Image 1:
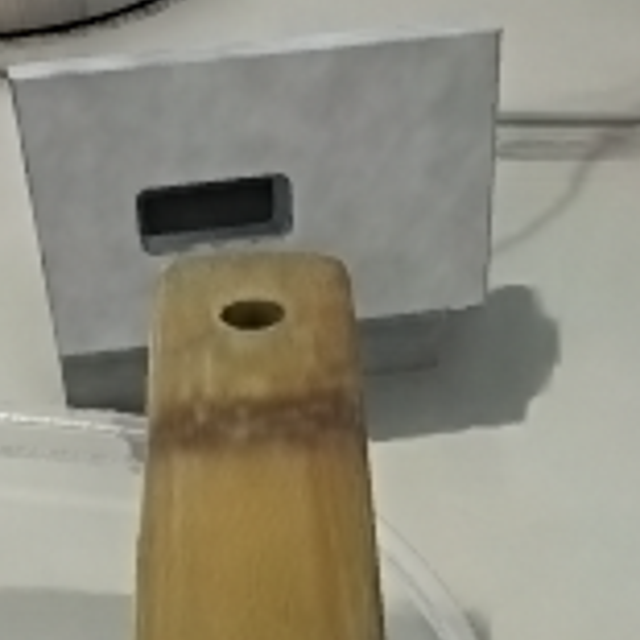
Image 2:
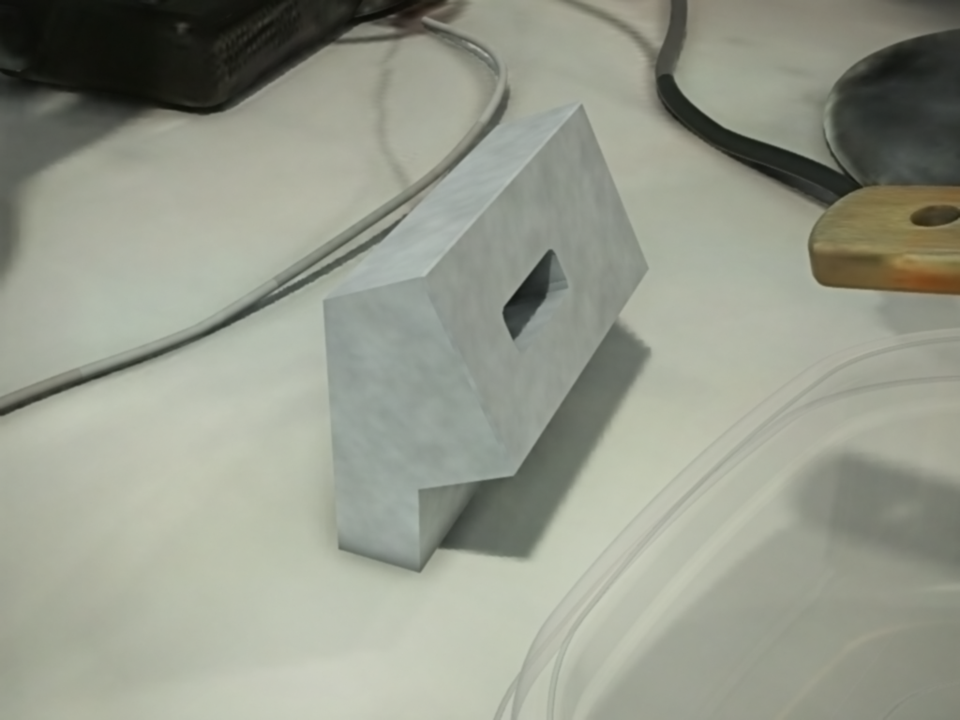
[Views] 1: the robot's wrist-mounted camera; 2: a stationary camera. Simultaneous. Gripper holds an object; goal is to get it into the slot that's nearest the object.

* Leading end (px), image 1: (252, 277)
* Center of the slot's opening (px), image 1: (215, 215)
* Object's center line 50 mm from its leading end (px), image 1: (255, 491)
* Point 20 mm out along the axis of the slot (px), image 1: (234, 238)
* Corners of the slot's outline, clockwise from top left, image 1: (133, 190), (290, 172), (293, 240), (142, 257)
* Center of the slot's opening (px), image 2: (537, 300)
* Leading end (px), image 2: (821, 233)
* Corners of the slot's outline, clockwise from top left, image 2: (552, 245), (571, 289), (521, 358), (499, 311)
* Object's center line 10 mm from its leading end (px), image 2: (880, 236)
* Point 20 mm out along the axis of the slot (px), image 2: (631, 279)
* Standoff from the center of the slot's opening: 57 mm
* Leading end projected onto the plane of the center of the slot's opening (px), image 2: (525, 298)
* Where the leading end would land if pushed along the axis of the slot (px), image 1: (193, 202)
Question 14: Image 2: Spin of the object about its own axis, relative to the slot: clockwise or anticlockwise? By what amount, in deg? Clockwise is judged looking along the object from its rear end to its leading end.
Clockwise, 1°
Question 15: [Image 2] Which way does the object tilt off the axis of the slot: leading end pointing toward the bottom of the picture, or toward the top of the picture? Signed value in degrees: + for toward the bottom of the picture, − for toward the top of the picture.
-14
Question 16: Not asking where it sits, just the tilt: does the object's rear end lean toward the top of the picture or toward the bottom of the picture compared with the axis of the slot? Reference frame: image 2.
Down
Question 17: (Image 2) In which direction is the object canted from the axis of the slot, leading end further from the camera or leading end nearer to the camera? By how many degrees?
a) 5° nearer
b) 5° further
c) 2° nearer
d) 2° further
b
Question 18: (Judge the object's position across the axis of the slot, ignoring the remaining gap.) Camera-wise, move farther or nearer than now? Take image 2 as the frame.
Farther
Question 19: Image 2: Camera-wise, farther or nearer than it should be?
Nearer
